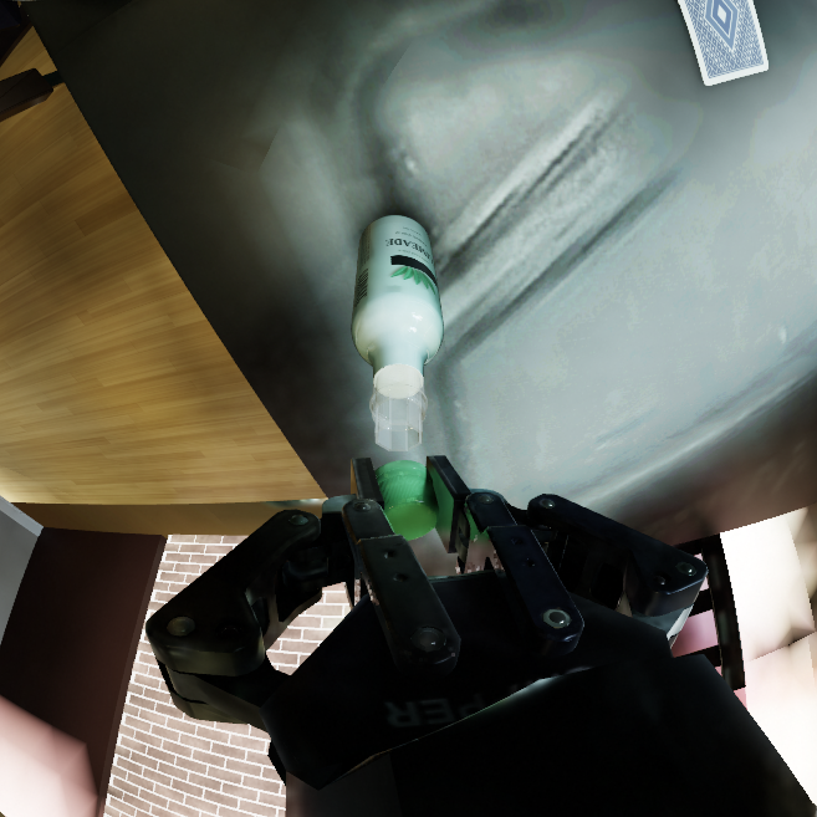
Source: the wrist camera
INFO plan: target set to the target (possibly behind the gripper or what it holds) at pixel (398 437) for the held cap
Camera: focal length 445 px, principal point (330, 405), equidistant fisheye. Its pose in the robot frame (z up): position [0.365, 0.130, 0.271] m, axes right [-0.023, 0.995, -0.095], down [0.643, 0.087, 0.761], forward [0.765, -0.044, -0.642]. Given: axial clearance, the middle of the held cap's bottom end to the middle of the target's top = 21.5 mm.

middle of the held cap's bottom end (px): (398, 482)

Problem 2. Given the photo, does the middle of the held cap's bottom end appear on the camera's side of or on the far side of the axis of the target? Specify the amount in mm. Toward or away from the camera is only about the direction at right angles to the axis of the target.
0 mm
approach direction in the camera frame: [0.09, -0.76, 0.64]

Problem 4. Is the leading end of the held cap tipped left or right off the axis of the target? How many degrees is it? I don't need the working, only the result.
left, 10°

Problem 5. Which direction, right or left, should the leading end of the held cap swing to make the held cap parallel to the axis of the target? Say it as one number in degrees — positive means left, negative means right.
-10

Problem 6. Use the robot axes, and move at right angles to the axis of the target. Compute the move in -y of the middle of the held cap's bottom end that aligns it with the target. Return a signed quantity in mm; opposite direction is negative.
0
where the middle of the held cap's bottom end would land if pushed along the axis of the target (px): (398, 437)
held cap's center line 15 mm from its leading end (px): (405, 513)
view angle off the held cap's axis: 50°

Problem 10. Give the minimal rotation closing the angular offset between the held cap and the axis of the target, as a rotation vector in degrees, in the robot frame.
[9, 12, 0]
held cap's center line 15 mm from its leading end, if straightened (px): (397, 517)

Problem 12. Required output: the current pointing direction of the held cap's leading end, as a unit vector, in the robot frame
[0.20, -0.15, -0.97]

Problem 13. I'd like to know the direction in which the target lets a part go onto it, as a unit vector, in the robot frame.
[0.00, 0.00, -1.00]

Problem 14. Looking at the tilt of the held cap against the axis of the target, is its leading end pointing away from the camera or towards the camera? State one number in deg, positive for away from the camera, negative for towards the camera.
10
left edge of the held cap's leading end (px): (365, 486)
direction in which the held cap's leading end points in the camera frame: [-0.06, -0.62, 0.78]
